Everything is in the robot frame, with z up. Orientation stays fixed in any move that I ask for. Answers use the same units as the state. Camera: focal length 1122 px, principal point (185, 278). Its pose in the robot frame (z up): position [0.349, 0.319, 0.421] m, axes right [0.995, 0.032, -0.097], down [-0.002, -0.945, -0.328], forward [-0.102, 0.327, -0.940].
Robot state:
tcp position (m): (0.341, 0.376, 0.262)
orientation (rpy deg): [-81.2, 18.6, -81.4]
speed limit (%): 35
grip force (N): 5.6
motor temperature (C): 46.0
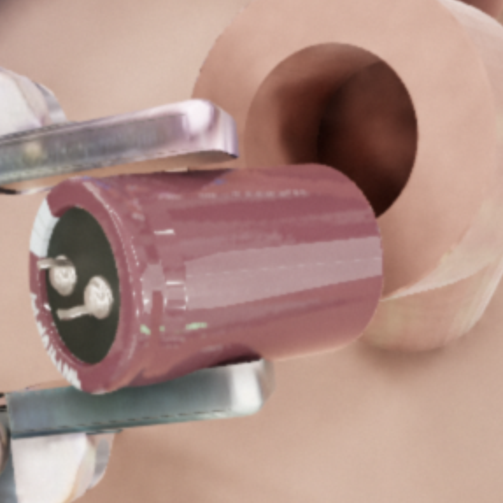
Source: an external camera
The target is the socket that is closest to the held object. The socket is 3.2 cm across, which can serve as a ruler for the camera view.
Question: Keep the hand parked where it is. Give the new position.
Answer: (0.341, 0.376, 0.262)
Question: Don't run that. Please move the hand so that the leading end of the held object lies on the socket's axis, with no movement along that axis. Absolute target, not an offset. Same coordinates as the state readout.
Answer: (0.338, 0.394, 0.269)
